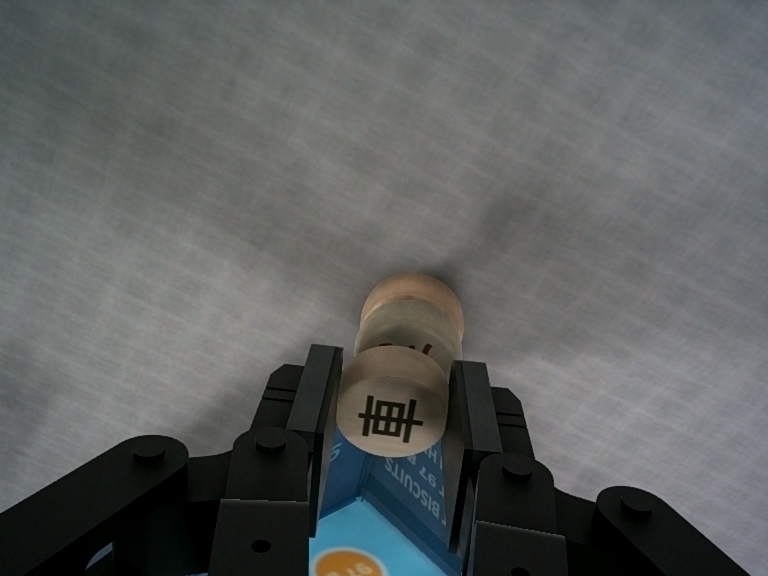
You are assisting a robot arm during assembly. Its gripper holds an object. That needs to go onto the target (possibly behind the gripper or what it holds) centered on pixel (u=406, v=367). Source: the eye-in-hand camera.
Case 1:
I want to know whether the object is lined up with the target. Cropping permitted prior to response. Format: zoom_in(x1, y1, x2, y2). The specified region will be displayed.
zoom_in(250, 280, 480, 510)
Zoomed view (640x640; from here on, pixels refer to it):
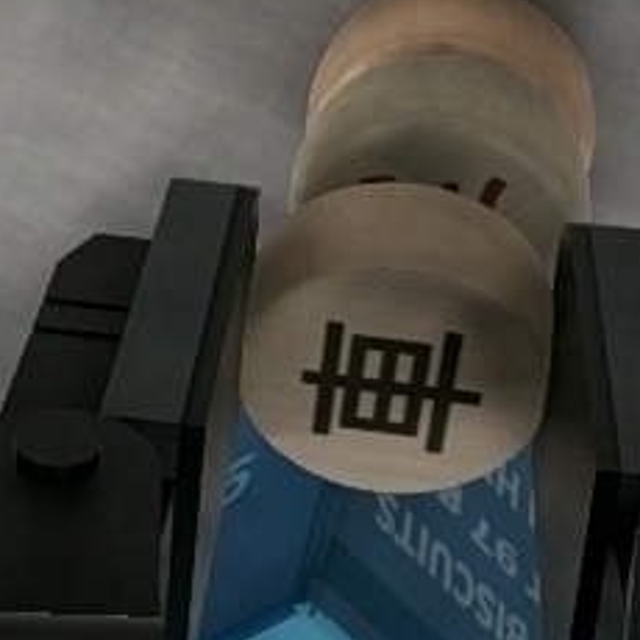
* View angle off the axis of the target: 39°

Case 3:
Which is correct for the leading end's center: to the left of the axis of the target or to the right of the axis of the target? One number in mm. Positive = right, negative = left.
-2

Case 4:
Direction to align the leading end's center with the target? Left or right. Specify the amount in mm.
Right, 2 mm
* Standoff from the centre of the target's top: 8 mm
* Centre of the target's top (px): [434, 242]
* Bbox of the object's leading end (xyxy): [247, 176, 553, 404]
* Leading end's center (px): [400, 294]

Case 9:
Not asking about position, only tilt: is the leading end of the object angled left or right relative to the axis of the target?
Left

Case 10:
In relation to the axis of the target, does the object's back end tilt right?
Yes
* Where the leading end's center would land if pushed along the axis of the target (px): [409, 235]
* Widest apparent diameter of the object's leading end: 307 px
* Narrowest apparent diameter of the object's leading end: 229 px
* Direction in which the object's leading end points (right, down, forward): [0.07, -0.58, 0.81]
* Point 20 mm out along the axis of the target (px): [411, 407]

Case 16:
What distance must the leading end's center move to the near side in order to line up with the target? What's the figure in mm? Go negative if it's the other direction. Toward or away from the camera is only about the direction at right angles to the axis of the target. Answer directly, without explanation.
0
